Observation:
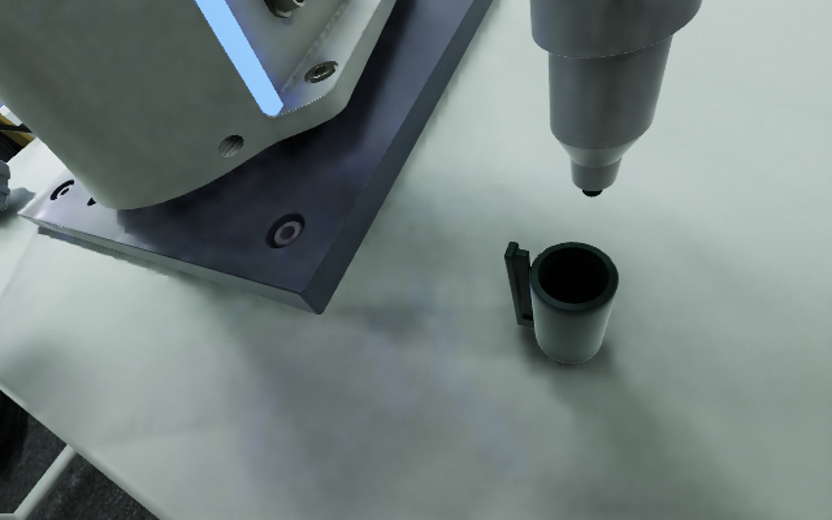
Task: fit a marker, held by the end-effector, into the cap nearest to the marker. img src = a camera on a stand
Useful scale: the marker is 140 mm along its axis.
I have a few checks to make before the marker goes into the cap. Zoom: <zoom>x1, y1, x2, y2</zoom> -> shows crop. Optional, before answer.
<zoom>360, 20, 710, 370</zoom>
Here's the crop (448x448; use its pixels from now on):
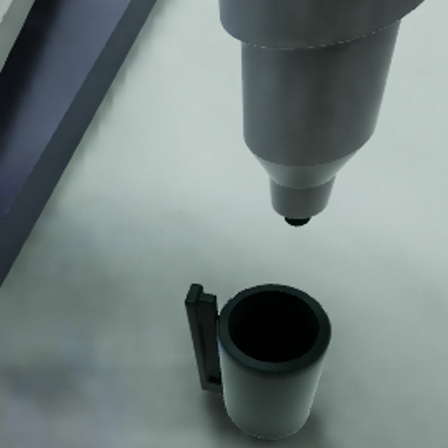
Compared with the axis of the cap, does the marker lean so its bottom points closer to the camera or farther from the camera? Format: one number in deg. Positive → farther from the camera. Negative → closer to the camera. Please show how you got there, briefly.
If it were straight, the marker would be seen about 43° from end-on
It's seen about 43° from end-on
Its top leans 43 - 43 = 0°
=> 0
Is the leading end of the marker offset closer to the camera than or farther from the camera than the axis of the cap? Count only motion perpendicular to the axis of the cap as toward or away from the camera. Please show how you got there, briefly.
Bottom at (297, 221), cap at (271, 325)
Gap along the axis ≈ 17.5 mm
Pushed straight in, it lands at (290, 292)
Its miss has a component of 34.5 px farther from the camera
Scale that way ≈ 4.97 px/mm
Offset = 34.5 / 4.97 = 6.9 mm
=> Farther
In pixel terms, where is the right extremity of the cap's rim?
(319, 329)
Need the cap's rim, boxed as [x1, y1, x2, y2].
[227, 291, 319, 363]
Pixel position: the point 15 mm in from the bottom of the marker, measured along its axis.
(306, 132)
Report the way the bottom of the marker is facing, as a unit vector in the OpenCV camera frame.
[0.30, 0.56, 0.77]
